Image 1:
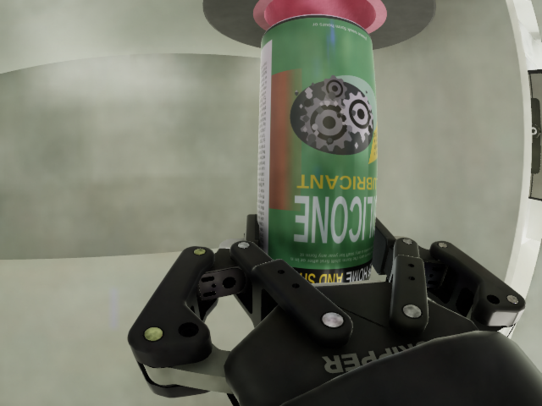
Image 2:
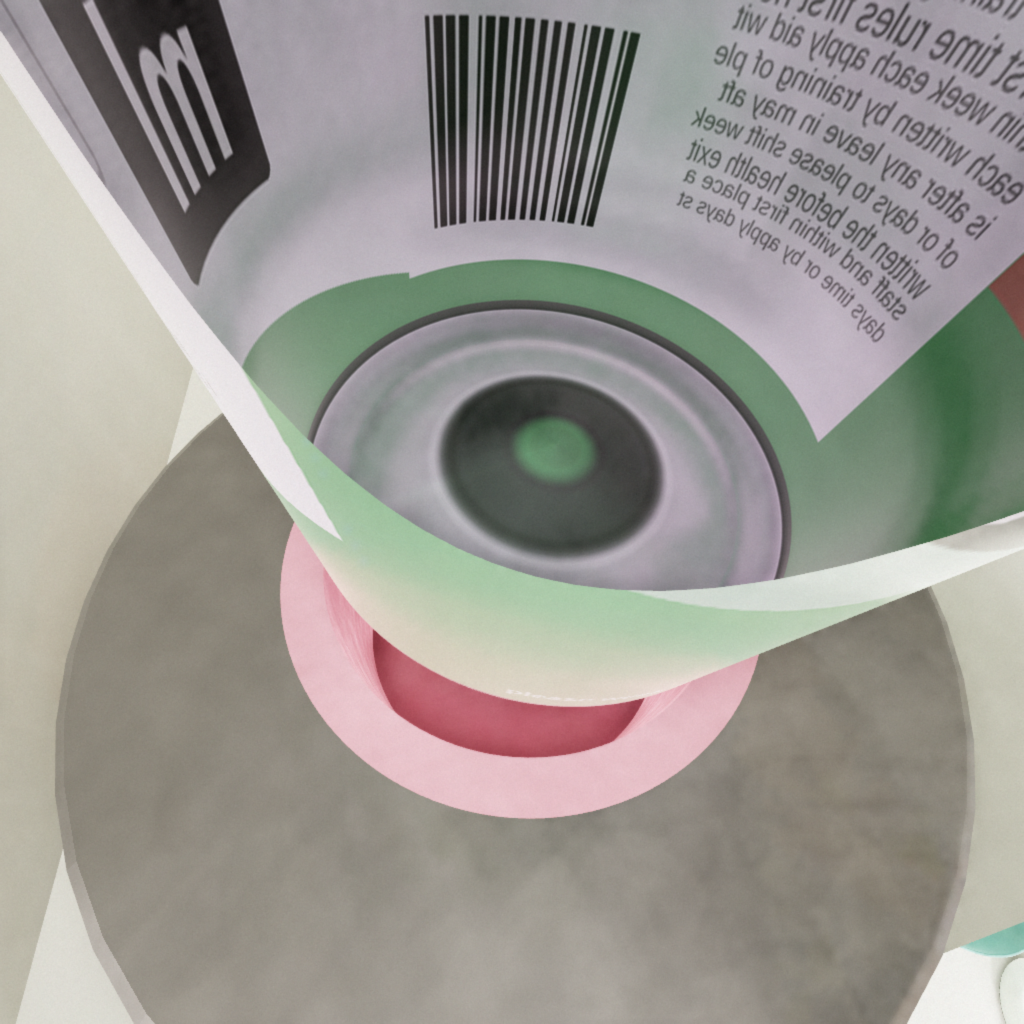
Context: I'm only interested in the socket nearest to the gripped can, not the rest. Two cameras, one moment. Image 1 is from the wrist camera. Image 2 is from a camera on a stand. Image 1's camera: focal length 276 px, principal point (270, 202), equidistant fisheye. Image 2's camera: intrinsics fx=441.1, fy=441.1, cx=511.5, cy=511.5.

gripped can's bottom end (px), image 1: (316, 41)
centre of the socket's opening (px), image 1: (320, 17)
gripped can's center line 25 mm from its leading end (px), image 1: (317, 78)
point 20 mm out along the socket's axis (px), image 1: (321, 44)
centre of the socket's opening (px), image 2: (525, 536)
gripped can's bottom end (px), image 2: (550, 465)
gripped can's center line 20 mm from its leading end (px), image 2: (582, 354)
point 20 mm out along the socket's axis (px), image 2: (533, 462)
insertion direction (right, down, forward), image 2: [-0.04, 0.57, 0.82]
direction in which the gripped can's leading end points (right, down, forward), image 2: [-0.10, 0.51, 0.86]
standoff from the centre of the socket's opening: 17.8 mm
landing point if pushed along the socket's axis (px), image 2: (539, 530)
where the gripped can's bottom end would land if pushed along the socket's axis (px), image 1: (315, 16)
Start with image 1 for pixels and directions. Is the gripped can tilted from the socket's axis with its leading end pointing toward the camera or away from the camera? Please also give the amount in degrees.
away, 6°
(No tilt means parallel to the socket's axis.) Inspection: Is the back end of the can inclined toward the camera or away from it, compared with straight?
The back end is inclined 6° toward the camera.
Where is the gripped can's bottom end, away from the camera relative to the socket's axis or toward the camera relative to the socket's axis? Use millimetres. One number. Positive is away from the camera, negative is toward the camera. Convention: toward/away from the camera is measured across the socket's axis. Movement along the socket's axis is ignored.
-0.8
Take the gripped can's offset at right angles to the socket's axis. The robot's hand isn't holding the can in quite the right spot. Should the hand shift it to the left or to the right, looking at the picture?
It should shift it to the right.
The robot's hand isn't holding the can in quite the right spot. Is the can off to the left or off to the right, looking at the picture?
It's off to the left.
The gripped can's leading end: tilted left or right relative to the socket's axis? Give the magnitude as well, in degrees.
0°
